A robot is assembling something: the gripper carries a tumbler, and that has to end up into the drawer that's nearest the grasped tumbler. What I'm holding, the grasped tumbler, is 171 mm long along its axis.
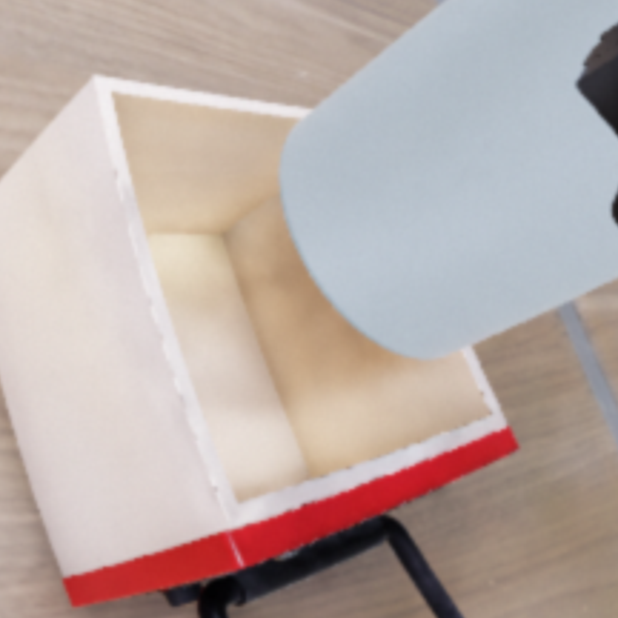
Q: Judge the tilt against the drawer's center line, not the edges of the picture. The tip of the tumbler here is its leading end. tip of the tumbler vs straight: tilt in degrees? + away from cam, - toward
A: -3°
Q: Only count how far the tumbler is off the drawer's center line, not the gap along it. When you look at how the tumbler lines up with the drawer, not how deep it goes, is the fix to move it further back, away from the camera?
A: No
